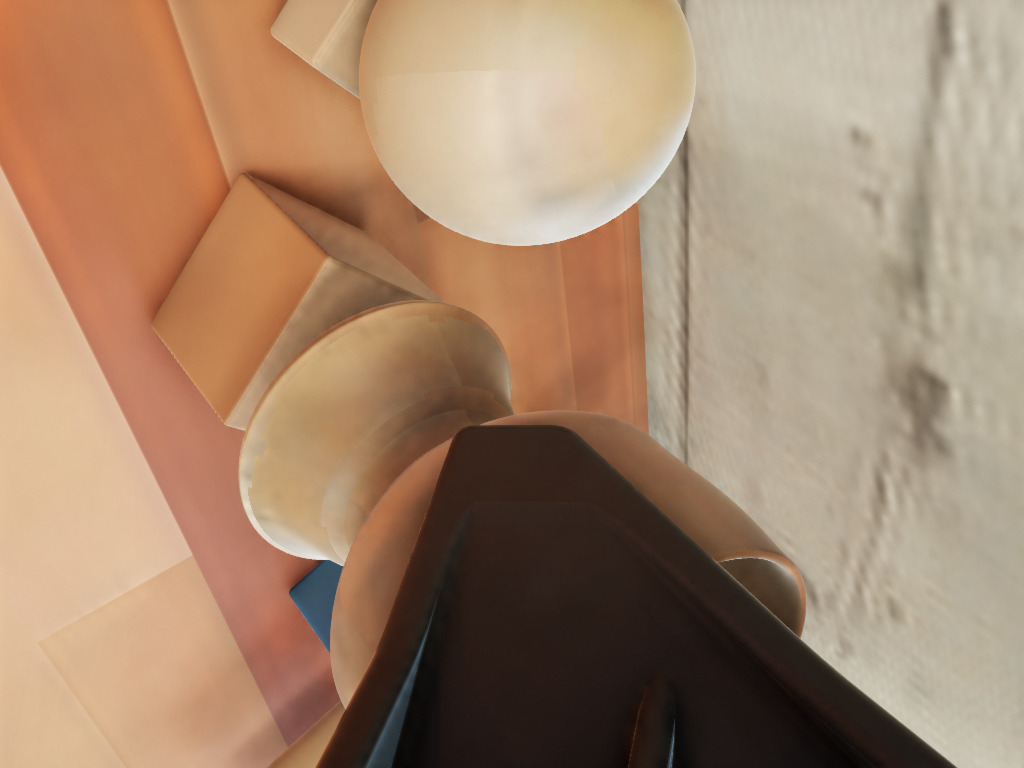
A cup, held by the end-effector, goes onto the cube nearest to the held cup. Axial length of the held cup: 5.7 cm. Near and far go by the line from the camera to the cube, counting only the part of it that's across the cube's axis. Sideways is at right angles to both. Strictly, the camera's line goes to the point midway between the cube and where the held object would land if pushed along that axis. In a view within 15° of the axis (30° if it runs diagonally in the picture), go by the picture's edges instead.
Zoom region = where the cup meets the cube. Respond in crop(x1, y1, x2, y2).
crop(100, 110, 630, 640)
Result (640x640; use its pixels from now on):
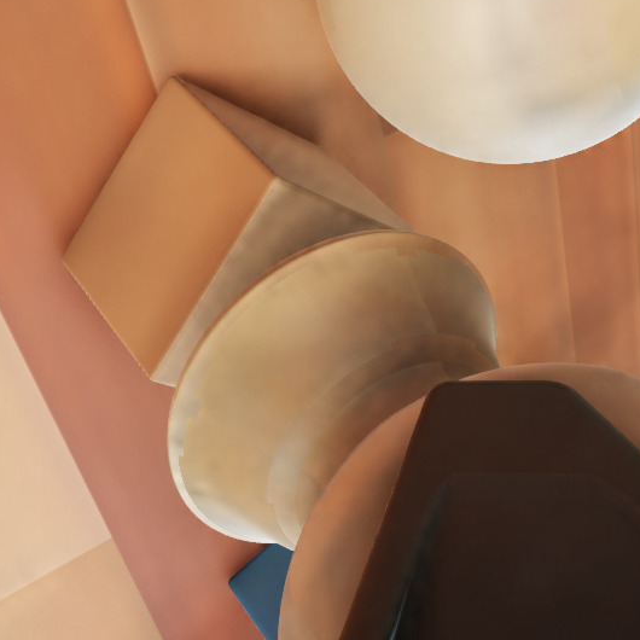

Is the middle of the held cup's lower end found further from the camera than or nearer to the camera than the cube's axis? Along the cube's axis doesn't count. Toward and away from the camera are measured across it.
Nearer

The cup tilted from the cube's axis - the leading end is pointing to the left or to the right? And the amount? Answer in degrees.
0°
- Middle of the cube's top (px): [298, 312]
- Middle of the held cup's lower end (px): [333, 384]
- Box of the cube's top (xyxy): [146, 174, 435, 430]
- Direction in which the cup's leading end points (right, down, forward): [-0.56, -0.53, 0.64]
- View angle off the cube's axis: 44°
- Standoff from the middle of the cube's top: 1.8 cm
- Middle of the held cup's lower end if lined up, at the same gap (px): [373, 393]
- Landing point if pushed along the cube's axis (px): [259, 301]
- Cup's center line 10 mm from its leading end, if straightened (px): [379, 435]
